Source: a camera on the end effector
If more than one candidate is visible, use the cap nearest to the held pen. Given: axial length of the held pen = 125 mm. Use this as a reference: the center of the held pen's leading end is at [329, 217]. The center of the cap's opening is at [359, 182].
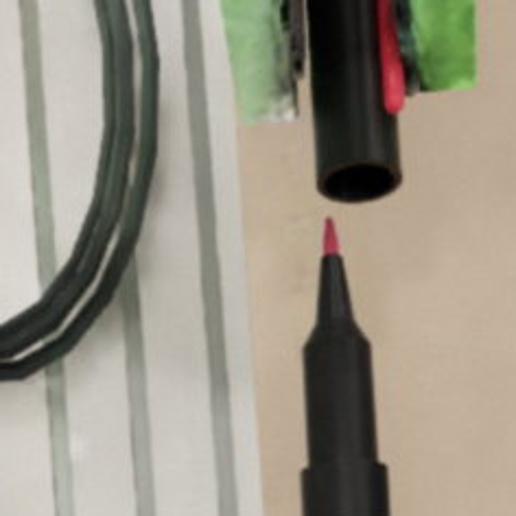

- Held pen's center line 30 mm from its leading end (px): [343, 462]
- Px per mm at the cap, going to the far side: 4.0
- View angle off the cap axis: 64°
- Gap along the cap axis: 5.8 mm
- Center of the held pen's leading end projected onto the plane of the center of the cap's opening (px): [326, 169]
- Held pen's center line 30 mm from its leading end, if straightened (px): [345, 461]
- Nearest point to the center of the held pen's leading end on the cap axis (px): [362, 228]
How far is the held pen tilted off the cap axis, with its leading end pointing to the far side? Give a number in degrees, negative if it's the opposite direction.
-1
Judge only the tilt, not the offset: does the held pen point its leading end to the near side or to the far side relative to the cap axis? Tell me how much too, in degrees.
Near side, 1°
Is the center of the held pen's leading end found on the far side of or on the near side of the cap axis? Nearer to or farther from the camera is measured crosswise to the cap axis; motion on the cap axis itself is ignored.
Near side
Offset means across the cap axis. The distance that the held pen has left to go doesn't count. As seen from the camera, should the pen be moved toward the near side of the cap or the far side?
far
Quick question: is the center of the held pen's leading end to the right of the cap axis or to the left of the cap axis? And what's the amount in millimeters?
Left, 4.0 mm
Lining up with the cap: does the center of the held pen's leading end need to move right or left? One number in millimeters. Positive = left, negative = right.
-4.0
